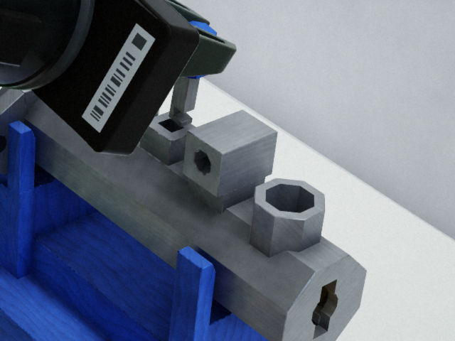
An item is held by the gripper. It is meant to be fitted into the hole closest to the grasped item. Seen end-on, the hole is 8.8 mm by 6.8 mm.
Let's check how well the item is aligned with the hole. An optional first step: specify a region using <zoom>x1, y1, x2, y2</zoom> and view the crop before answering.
<zoom>130, 50, 230, 150</zoom>
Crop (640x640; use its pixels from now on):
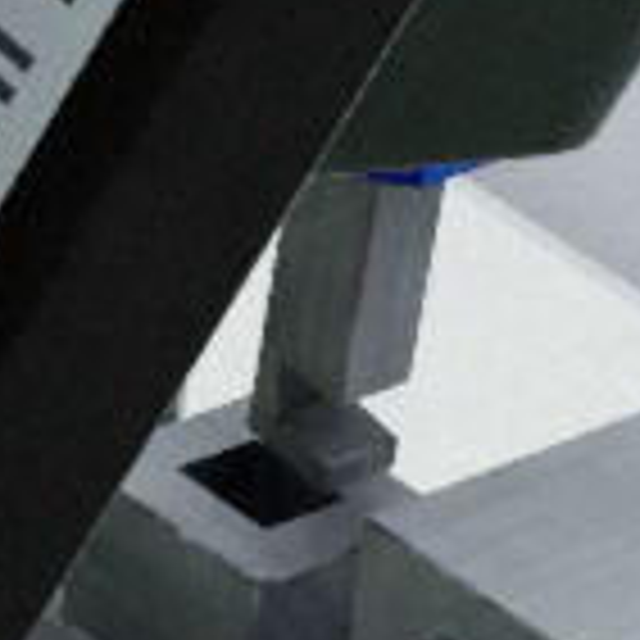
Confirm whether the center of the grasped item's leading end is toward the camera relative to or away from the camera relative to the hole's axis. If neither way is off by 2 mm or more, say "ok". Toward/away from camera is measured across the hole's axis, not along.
ok
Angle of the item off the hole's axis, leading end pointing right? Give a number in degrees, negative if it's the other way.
-3.5
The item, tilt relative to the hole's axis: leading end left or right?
Left
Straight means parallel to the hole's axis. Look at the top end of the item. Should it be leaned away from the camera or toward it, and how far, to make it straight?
Away from the camera, 7.0 degrees
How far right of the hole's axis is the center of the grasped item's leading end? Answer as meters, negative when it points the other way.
0.0034
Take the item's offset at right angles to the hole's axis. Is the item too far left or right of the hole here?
right
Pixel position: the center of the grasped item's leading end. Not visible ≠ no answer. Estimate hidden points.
(319, 448)
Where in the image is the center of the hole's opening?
(260, 484)
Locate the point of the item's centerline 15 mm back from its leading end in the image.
(353, 256)
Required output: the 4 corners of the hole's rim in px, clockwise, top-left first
(173, 468), (256, 437), (348, 499), (265, 530)
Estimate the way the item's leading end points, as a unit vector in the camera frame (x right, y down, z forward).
[-0.16, 0.76, 0.63]
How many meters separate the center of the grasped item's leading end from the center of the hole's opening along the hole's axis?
0.0031 m
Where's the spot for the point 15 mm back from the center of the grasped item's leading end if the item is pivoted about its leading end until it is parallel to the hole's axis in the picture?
(339, 238)
